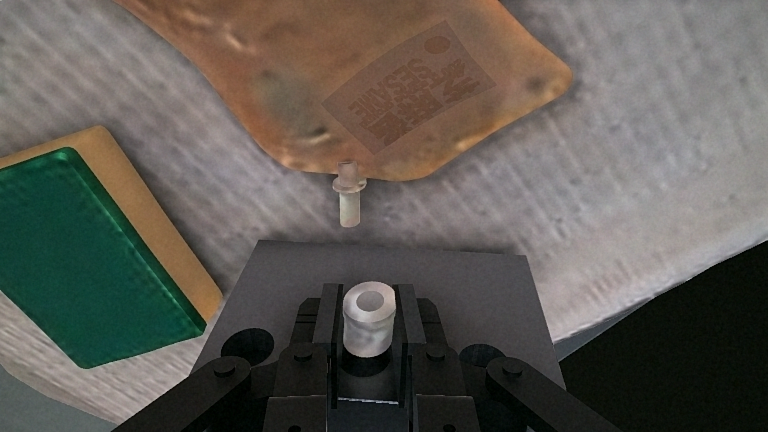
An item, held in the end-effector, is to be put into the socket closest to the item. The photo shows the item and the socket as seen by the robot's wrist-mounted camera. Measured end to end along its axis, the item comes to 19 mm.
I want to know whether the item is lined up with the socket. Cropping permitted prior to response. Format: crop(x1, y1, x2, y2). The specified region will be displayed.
crop(310, 270, 450, 410)
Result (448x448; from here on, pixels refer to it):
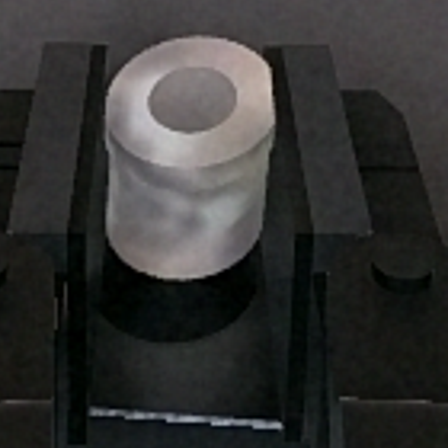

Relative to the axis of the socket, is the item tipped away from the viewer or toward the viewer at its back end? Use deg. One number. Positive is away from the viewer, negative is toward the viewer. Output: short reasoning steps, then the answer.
Leading end at [181, 225]
10 mm back along its center line: [186, 158]
If it were straight, that would be at [181, 156]
The difference has a component of 2.2 px toward the viewer
At about 6.91 px/mm, that's 2.2 / 6.91 = 0.3 mm
Its back end leans asin(0.3 / 10) = 2° that way, so its leading end points away from the viewer
Answer: -2

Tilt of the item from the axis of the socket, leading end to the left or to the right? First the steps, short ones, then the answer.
Leading end at [181, 225]
10 mm back along its center line: [186, 158]
If it were straight, that would be at [181, 156]
The difference has a component of 5.0 px to the right
At about 9.78 px/mm, that's 5.0 / 9.78 = 0.5 mm
Its back end leans asin(0.5 / 10) = 3° that way, so its leading end points to the left
Answer: Left

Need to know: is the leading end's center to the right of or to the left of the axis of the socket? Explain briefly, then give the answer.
Leading end at [181, 225], socket at [173, 273]
Gap along the axis ≈ 8.1 mm
Pushed straight in, it lands at [180, 278]
Its miss has a component of 7.7 px to the right
Scale that way ≈ 9.2 px/mm
Offset = 7.7 / 9.2 = 0.8 mm
Answer: Right

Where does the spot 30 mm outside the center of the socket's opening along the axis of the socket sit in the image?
[173, 61]

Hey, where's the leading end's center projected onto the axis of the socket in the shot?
[173, 220]

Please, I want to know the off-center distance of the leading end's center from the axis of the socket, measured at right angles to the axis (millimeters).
1.1 mm
